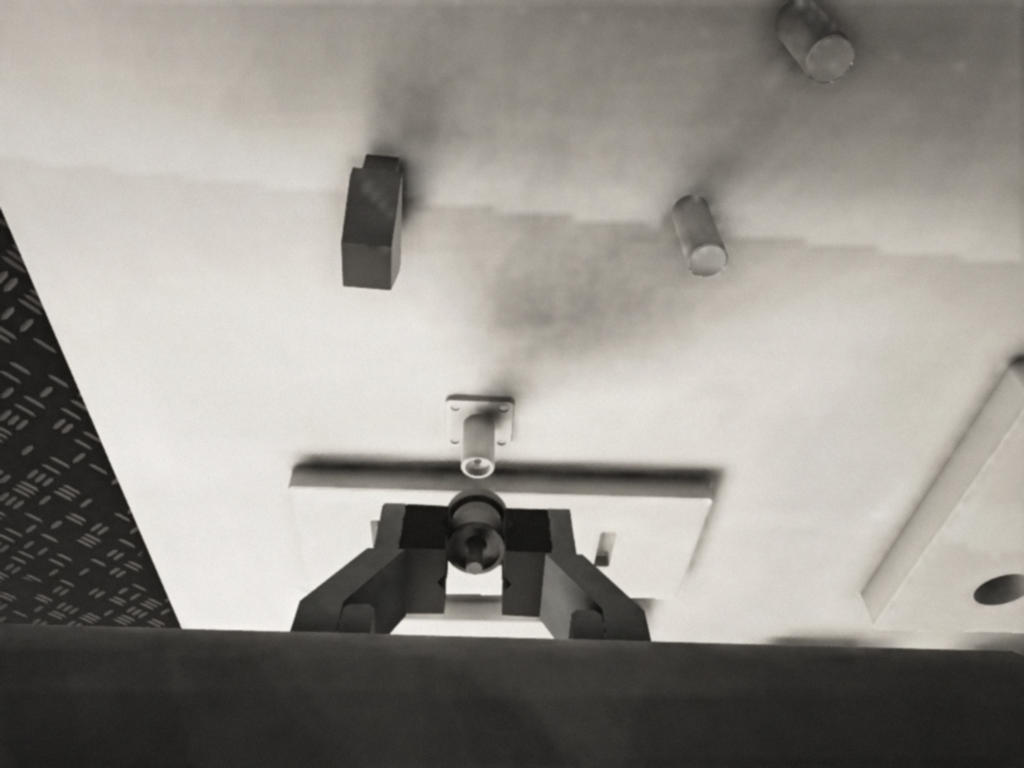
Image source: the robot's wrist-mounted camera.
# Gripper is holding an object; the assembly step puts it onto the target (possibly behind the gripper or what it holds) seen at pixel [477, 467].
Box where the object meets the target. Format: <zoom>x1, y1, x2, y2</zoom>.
<zoom>330, 420, 570, 660</zoom>
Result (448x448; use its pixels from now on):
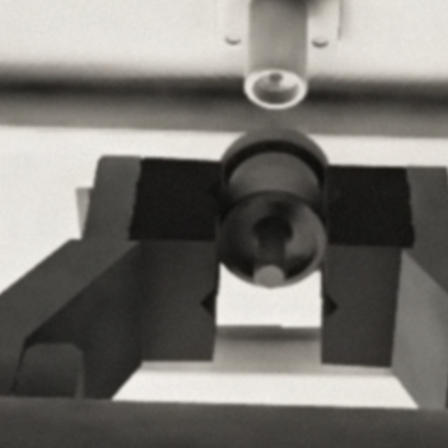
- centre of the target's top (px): (275, 89)
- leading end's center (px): (274, 176)
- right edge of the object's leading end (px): (332, 177)
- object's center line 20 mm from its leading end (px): (270, 266)
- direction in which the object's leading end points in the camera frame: [-0.02, -0.35, 0.94]
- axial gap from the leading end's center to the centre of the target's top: 13.2 mm
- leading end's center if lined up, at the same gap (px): (273, 168)
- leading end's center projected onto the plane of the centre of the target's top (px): (276, 97)
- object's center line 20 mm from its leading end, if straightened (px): (270, 313)
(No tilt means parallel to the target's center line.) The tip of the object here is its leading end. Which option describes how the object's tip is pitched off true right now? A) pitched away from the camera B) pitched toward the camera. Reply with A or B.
A
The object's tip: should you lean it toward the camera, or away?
toward
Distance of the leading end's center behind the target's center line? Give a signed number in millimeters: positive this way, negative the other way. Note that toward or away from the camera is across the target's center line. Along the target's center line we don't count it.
+1.5
